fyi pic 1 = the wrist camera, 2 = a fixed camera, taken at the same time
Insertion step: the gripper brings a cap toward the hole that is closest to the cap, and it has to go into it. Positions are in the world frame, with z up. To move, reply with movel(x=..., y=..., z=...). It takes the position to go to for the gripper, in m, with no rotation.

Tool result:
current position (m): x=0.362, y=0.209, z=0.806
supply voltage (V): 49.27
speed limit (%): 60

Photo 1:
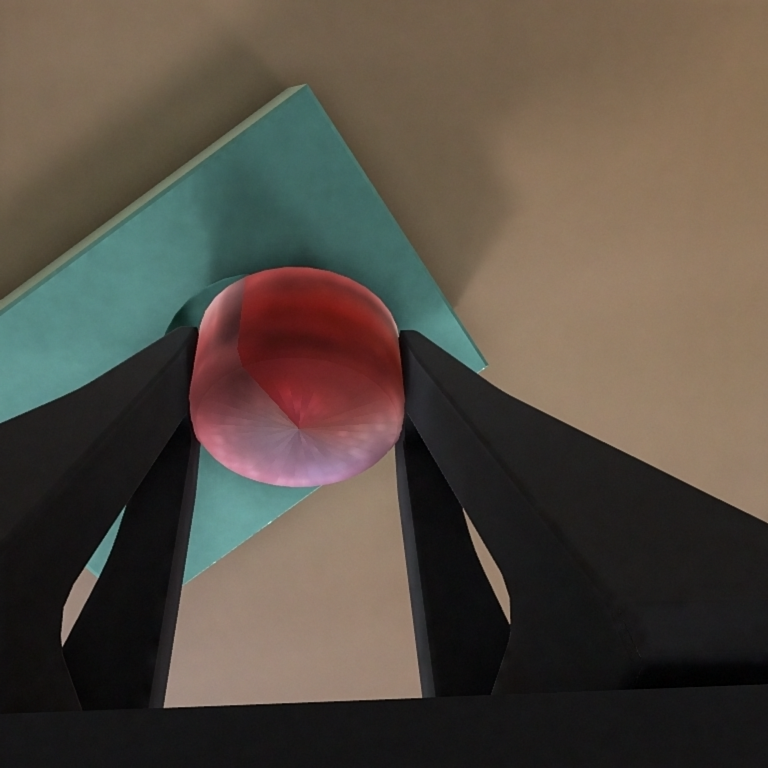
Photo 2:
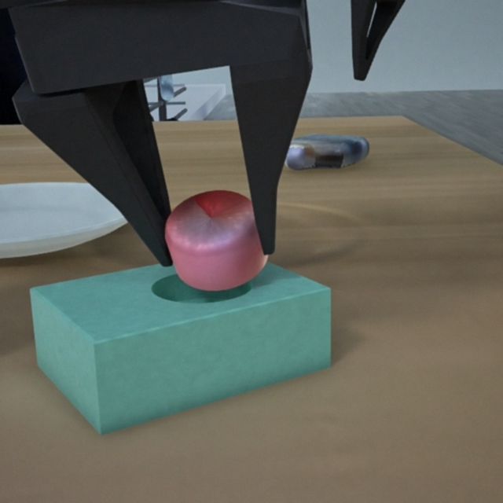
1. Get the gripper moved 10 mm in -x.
movel(x=0.352, y=0.209, z=0.806)
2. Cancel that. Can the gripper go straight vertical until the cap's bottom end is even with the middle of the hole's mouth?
movel(x=0.362, y=0.209, z=0.798)
